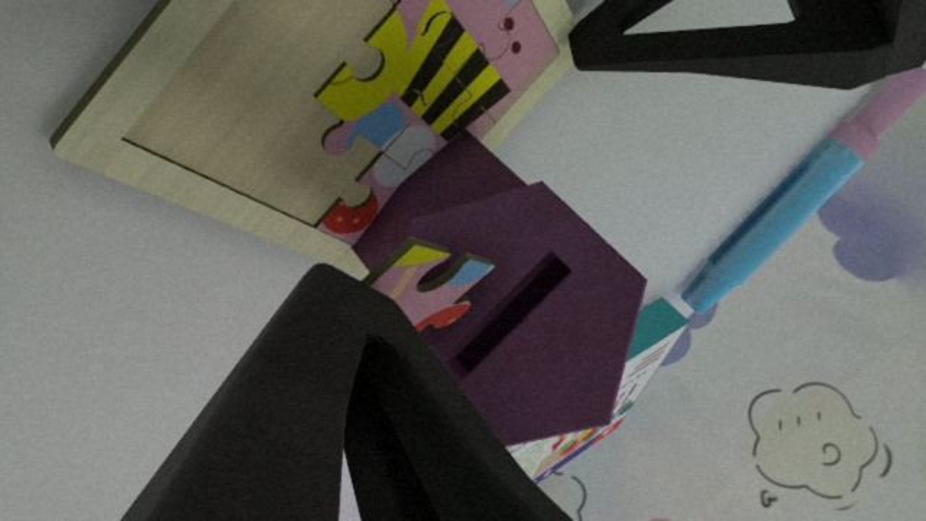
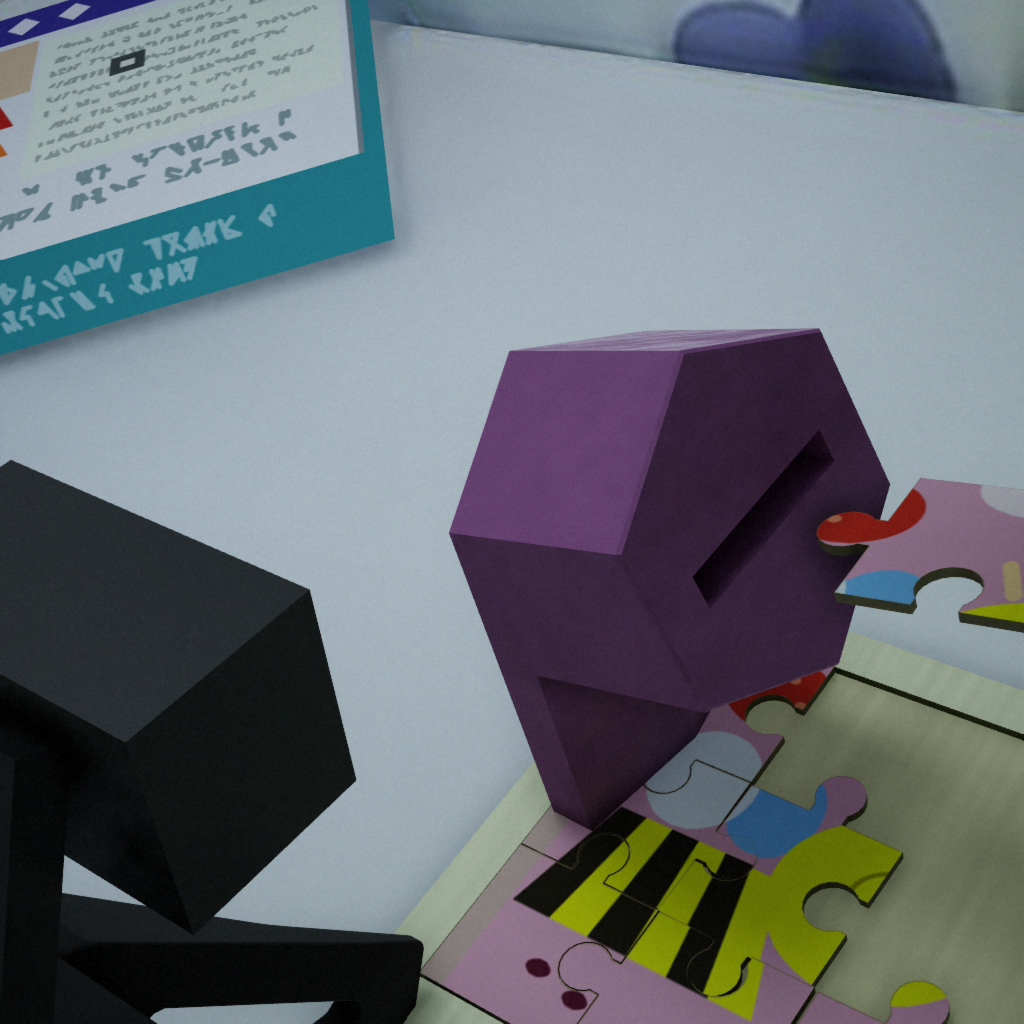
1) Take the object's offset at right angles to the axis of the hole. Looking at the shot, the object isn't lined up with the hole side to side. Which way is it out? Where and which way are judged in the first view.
Left
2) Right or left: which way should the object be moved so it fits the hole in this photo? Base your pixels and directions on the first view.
right
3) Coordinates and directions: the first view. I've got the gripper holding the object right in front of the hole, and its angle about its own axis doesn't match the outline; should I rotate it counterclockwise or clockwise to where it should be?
Rotate it 7° counterclockwise.
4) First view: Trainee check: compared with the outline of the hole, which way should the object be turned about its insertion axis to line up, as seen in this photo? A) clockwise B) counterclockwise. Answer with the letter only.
B
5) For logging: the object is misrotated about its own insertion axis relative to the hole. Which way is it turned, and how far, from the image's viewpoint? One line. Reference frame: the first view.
clockwise 7 degrees
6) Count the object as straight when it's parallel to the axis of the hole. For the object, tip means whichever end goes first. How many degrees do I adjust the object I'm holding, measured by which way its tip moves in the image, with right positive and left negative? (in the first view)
-13°
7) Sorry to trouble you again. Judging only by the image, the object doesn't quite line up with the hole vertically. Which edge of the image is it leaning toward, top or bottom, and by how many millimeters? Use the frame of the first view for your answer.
Top, 1.1 mm
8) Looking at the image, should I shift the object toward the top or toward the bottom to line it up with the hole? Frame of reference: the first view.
Shift it toward the bottom of the image.
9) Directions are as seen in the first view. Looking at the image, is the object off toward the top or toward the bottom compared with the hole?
It's off toward the top of the image.
